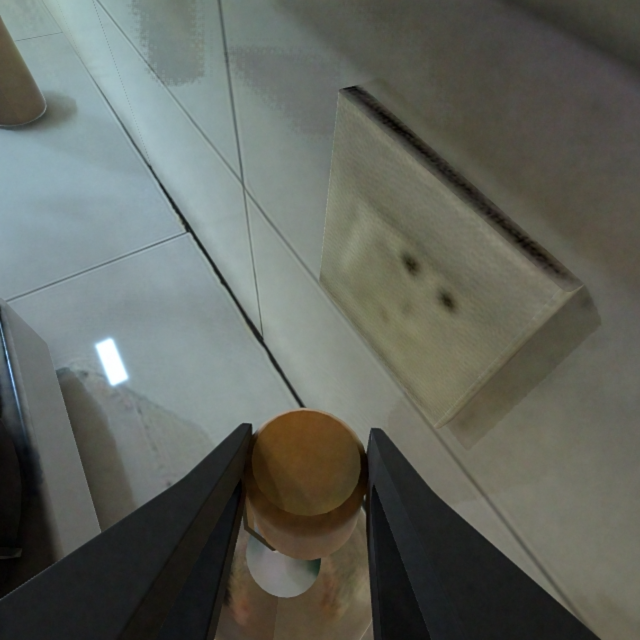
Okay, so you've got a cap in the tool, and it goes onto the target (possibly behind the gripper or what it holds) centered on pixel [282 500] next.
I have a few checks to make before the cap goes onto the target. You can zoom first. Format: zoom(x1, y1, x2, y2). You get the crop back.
zoom(200, 430, 400, 630)
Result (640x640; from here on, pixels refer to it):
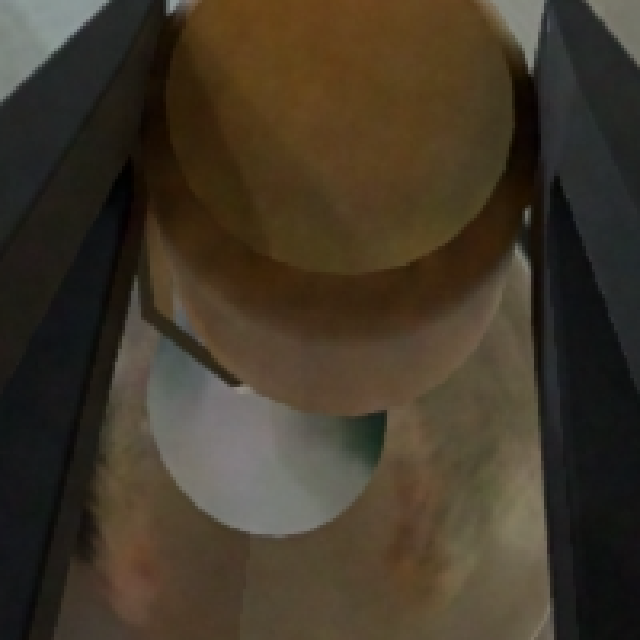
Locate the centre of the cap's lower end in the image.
(339, 221)
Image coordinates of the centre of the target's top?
(265, 225)
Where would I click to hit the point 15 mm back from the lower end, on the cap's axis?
(349, 159)
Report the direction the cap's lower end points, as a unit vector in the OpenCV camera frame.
[-0.09, 0.70, 0.71]
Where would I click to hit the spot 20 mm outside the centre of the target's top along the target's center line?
(260, 195)
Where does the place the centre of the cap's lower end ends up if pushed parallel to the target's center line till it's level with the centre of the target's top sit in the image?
(337, 227)
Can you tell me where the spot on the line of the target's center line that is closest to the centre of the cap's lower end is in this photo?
(264, 219)
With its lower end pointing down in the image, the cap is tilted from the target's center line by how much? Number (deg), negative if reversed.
+13
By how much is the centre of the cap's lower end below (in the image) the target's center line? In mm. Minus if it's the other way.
0
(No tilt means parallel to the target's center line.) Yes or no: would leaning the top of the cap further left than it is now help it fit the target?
yes
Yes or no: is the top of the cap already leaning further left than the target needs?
no
